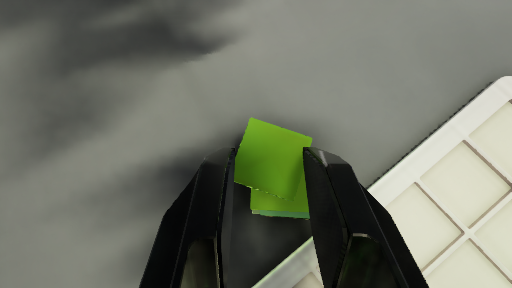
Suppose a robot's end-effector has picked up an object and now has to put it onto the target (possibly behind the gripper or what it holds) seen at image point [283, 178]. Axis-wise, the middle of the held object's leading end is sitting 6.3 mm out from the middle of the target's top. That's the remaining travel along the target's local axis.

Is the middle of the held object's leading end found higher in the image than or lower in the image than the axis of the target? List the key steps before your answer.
Bottom at (270, 159), target at (283, 178)
Gap along the axis ≈ 6.3 mm
Pushed straight on, it lands at (271, 162)
Its miss has a component of 16.5 px toward the top of the picture
Scale that way ≈ 2.36 px/mm
Offset = 16.5 / 2.36 = 7.0 mm
=> higher

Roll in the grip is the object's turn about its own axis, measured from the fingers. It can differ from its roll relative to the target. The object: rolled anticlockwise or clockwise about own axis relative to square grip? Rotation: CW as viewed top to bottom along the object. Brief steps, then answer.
Across its bottom, its midline runs from (239, 148) to (302, 170)
Square in the fingers, that would run from (237, 158) to (303, 160)
So it's rolled about 17° clockwise
=> clockwise

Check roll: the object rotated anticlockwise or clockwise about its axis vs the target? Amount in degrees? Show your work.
Across its bottom, its midline runs from (239, 148) to (302, 170)
Matched to the target, that would run from (237, 157) to (303, 161)
So it's rolled about 16° clockwise
=> clockwise, 16°
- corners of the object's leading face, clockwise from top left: (250, 119), (311, 139), (292, 202), (228, 179)
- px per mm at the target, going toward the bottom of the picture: 2.4
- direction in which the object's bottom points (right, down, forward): [-0.03, 0.23, 0.97]
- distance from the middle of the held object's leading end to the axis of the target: 8.6 mm
